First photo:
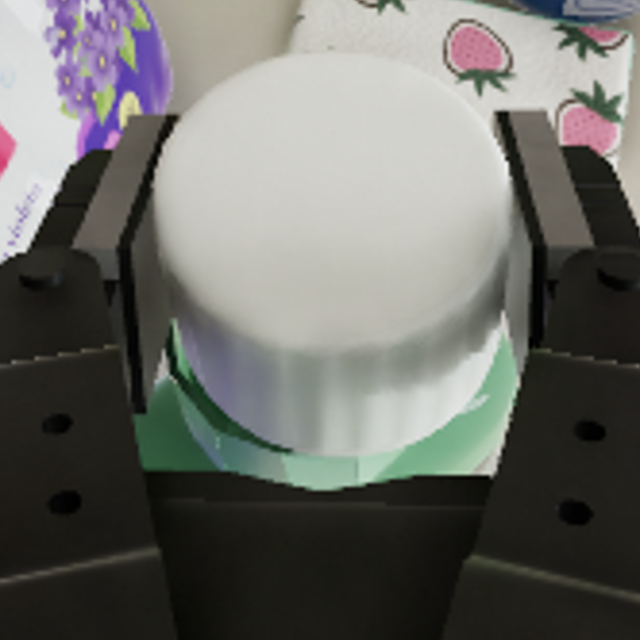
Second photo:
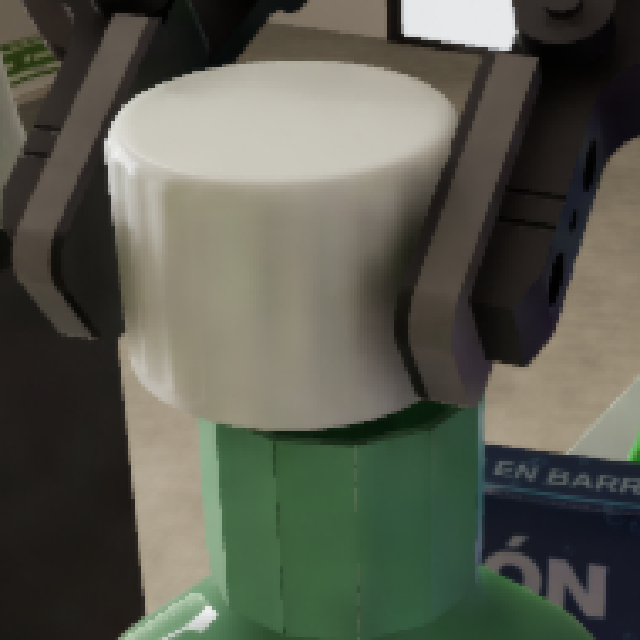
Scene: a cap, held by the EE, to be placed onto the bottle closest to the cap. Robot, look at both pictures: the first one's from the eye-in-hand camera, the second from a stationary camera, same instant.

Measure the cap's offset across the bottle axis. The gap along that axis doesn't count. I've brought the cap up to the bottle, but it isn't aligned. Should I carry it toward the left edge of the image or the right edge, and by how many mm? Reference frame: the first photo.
The left edge, 6.1 mm

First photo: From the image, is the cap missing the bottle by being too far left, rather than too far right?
No

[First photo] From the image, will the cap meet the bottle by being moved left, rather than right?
Yes

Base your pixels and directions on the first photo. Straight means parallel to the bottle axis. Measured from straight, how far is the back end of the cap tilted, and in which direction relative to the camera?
4°, away from the camera

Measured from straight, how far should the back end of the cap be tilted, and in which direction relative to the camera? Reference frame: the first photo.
4°, toward the camera

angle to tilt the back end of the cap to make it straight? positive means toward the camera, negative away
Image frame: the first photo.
+4°
